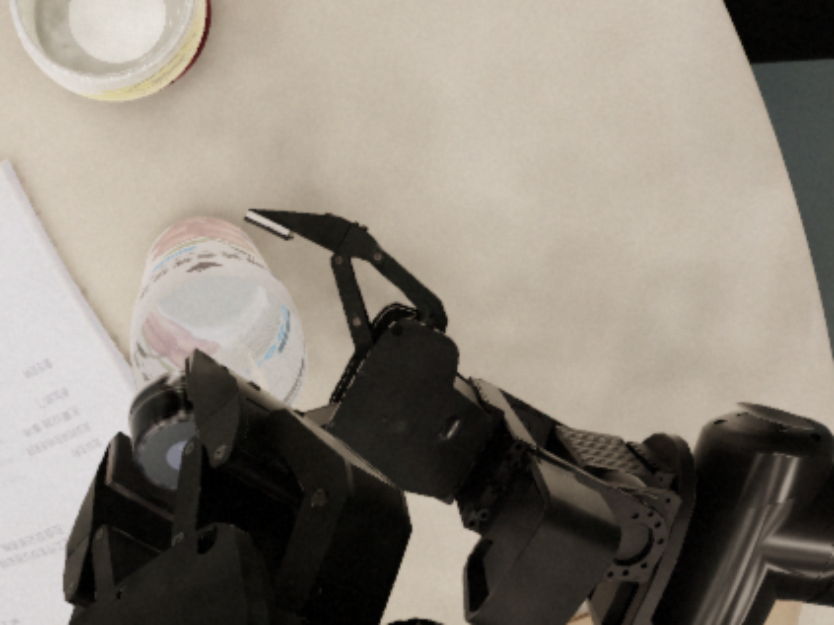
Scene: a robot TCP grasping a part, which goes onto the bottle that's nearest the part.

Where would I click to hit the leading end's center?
[181, 412]
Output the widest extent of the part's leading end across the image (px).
106
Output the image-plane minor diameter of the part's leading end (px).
82
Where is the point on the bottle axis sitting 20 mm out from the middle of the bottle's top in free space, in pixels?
[233, 429]
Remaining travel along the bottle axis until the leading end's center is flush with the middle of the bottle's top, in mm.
6.3 mm
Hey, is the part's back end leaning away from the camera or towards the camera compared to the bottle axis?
Away
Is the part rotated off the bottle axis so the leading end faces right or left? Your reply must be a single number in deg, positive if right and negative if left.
-3
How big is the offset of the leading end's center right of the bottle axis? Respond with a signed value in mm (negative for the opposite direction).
-14.4
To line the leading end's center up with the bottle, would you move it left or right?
Right
